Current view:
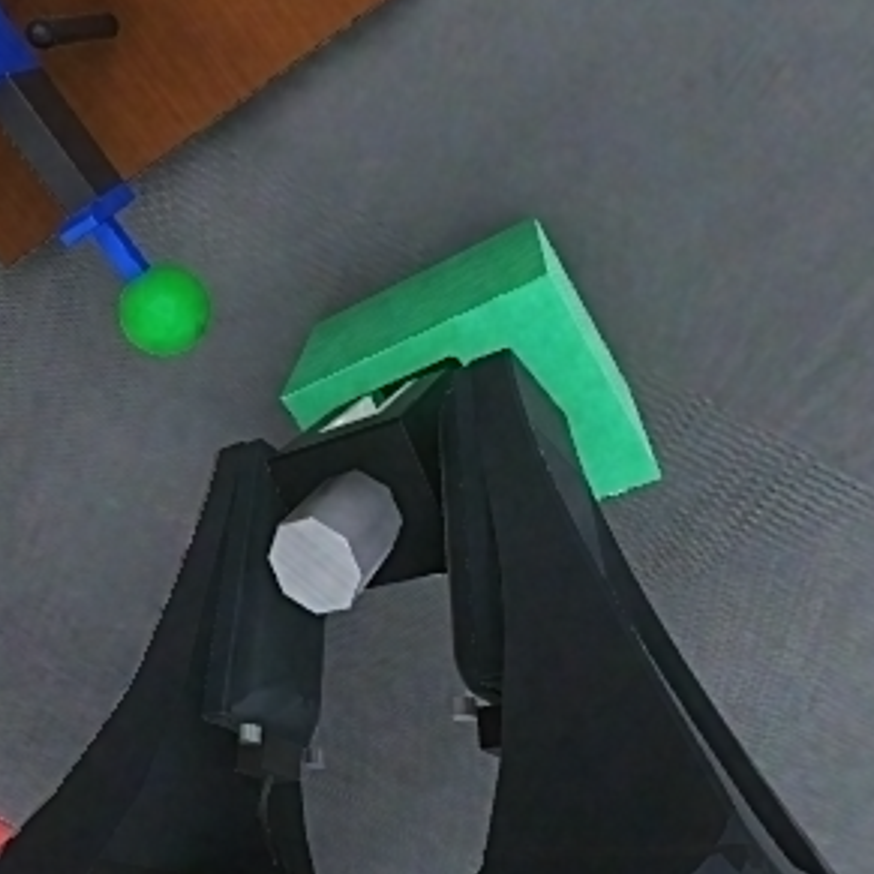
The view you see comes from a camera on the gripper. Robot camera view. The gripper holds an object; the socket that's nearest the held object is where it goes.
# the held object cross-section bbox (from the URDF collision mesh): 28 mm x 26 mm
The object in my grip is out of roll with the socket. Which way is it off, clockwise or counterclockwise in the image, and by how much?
Clockwise, by 2°.
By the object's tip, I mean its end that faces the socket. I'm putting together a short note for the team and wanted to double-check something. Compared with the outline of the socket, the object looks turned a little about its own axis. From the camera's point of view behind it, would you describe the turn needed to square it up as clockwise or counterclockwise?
Counterclockwise
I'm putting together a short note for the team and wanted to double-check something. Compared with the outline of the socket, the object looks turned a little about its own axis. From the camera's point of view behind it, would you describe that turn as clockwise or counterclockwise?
Clockwise
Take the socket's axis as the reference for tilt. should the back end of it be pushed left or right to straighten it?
right
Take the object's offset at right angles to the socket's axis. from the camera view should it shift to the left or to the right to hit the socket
to the right
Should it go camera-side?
No.
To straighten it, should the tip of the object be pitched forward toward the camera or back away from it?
The tip should be pitched forward toward the camera.
